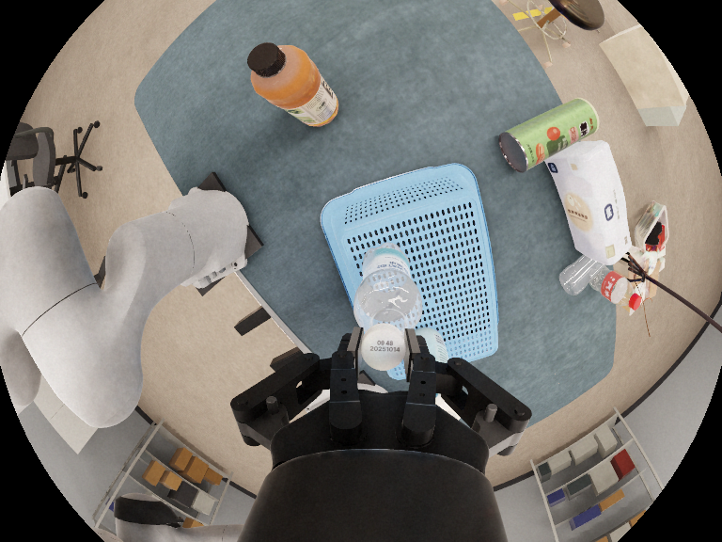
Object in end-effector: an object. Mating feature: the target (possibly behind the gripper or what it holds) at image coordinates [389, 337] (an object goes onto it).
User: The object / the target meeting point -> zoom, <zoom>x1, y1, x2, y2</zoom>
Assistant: <zoom>330, 300, 430, 400</zoom>
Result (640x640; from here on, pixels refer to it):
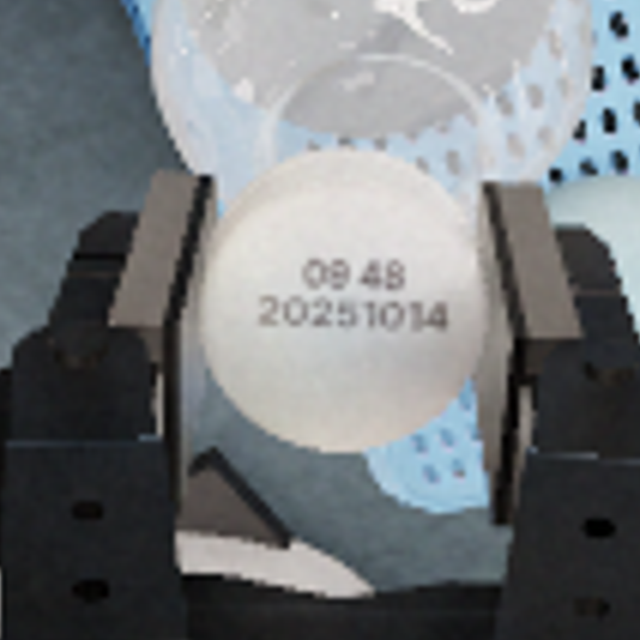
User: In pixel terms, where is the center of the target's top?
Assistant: [380, 240]
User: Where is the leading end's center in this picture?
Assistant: [342, 285]
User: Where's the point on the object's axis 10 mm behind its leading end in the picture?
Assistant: [343, 307]
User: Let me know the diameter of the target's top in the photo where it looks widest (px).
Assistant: 221 px
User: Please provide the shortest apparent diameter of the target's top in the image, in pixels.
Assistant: 176 px
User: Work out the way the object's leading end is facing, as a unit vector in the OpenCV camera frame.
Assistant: [0.08, 0.05, 1.00]
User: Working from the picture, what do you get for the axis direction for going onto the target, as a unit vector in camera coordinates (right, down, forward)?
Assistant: [0.07, -0.36, 0.93]
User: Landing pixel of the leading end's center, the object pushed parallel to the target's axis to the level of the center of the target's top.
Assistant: [342, 238]
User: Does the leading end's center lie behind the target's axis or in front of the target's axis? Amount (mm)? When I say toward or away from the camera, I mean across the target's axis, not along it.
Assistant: in front, 0.4 mm
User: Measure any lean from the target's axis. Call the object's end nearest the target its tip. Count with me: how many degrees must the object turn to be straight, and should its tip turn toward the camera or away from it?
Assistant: 24 degrees, toward the camera.
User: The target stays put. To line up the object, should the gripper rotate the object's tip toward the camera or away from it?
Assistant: Rotate the tip 24° toward the camera.
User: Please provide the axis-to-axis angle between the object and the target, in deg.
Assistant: 24°
